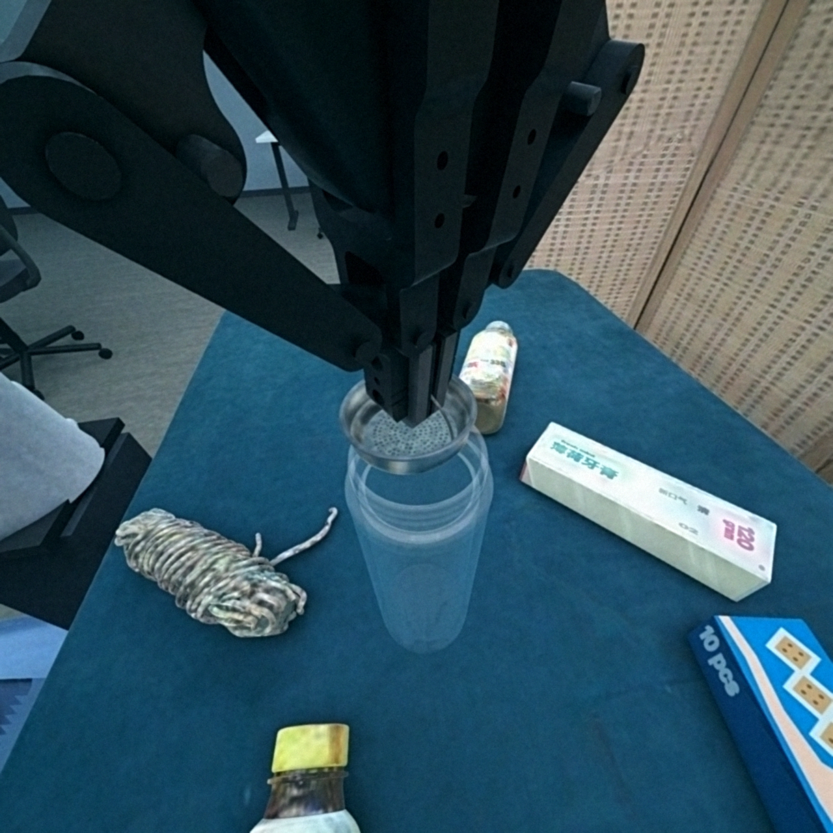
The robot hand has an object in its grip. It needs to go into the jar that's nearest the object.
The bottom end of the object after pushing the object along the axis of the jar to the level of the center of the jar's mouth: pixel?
(411, 445)
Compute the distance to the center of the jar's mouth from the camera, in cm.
14.5 cm
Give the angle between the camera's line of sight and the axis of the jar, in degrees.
41°
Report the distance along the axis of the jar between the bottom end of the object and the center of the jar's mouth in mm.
8 mm
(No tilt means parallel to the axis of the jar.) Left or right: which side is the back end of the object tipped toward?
Left
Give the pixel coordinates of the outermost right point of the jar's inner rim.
(481, 445)
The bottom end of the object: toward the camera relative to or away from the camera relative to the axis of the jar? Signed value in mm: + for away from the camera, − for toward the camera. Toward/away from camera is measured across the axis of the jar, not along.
2
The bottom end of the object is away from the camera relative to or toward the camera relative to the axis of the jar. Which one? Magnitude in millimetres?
away, 2 mm
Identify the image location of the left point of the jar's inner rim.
(353, 452)
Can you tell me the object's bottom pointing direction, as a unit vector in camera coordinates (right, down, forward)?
[0.07, 0.71, 0.70]
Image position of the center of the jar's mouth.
(417, 448)
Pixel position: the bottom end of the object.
(410, 432)
